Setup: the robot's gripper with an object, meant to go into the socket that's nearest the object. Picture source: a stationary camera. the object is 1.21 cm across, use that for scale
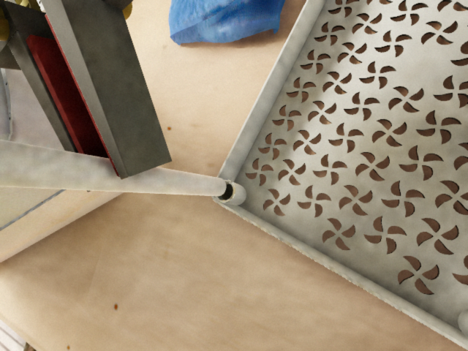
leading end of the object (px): (218, 186)
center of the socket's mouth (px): (224, 190)
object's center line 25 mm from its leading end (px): (194, 184)
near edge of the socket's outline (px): (232, 193)
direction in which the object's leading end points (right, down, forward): [0.49, 0.11, 0.86]
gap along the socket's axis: 0.3 cm
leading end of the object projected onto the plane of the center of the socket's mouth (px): (220, 187)
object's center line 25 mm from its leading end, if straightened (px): (200, 180)
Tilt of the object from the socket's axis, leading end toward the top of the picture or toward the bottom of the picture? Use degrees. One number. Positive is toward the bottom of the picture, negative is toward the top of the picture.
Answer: -7
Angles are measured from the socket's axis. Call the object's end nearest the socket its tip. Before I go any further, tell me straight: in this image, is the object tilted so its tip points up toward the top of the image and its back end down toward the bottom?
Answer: Yes
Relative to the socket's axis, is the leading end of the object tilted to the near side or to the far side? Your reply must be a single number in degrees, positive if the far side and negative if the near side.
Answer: -7
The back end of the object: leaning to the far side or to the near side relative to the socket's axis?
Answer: far side
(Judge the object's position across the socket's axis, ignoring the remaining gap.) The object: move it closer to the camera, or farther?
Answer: Closer
